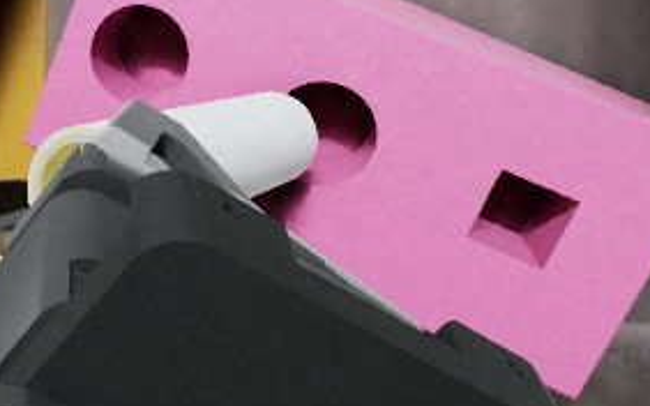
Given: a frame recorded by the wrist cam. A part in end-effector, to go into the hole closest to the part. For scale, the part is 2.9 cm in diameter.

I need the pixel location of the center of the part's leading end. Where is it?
[272, 137]

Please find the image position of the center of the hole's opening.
[321, 133]

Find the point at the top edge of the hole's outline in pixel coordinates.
[324, 81]

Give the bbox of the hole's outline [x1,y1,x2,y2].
[268, 81, 377, 185]

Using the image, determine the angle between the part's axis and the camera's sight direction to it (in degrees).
21.9

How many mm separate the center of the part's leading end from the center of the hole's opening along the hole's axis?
Can't tell exactly when looking along the axis: about 0 to 24 mm. A side view would help.

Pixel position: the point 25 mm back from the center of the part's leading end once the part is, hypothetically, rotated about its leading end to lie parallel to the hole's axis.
[265, 154]

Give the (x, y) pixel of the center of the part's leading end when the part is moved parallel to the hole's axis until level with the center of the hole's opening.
[275, 131]

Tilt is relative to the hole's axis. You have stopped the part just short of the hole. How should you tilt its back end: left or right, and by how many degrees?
Right, 16.4°

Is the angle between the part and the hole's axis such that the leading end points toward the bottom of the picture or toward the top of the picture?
Down

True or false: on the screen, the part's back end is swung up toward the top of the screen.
True
